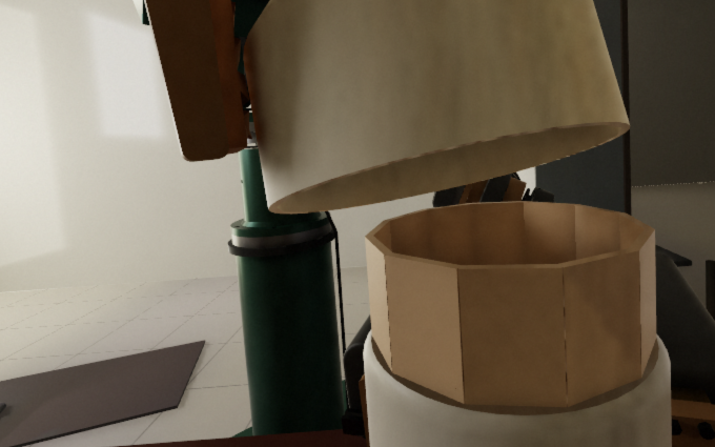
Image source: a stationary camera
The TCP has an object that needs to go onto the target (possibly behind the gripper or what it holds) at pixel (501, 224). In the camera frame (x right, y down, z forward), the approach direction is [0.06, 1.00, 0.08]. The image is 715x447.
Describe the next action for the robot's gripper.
Tilt the object's rear end 10° right and 11° closer to the camera, pivoting on its lower end. Move the object 8.2 mm right and 10.1 mm farther from the camera. Then guide it straight on.

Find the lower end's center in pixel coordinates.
(449, 177)

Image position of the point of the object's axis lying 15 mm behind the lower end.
(427, 84)

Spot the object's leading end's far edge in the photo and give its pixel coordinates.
(461, 185)

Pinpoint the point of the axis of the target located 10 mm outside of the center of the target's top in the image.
(498, 168)

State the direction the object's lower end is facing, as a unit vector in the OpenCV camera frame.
[0.22, 0.97, -0.13]

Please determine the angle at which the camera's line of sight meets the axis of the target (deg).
77

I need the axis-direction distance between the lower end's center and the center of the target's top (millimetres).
9.9

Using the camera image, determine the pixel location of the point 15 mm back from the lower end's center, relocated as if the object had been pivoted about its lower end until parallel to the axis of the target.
(443, 77)

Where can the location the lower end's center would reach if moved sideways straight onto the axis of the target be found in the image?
(498, 168)

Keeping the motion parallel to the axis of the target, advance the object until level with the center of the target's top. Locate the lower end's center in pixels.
(452, 240)
